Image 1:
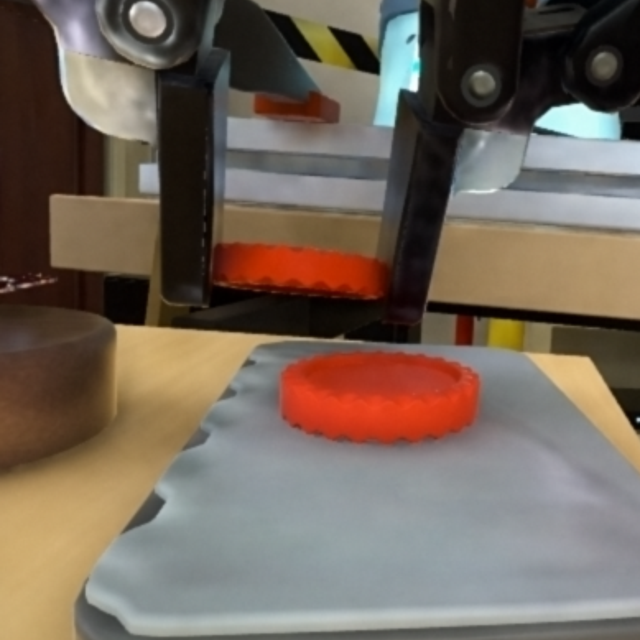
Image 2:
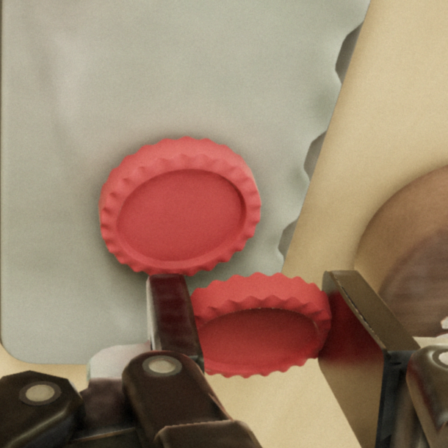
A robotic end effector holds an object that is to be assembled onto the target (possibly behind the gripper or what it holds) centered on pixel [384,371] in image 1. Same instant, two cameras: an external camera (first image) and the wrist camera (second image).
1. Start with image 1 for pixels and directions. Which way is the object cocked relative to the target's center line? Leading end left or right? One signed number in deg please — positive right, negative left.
-2
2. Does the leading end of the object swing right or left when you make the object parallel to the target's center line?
right
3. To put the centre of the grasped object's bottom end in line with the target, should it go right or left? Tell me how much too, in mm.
right, 14.6 mm
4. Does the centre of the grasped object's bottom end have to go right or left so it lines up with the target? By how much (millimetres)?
right, 14.6 mm
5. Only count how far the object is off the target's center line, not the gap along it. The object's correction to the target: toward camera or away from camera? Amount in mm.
Toward camera, 16.2 mm.
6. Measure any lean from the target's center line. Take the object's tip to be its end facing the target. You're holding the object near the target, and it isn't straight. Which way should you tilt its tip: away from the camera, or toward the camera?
away
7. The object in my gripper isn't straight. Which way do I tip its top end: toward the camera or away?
Toward the camera.
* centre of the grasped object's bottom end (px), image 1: (300, 291)
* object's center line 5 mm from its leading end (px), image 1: (302, 263)
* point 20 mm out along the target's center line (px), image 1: (390, 251)
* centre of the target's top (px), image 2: (180, 222)
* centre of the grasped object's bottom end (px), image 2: (249, 315)
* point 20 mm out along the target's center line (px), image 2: (196, 294)
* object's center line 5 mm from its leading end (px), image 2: (252, 336)
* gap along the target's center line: 10.5 mm
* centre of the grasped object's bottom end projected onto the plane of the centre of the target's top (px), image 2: (239, 279)
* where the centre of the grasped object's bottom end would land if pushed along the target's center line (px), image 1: (298, 347)
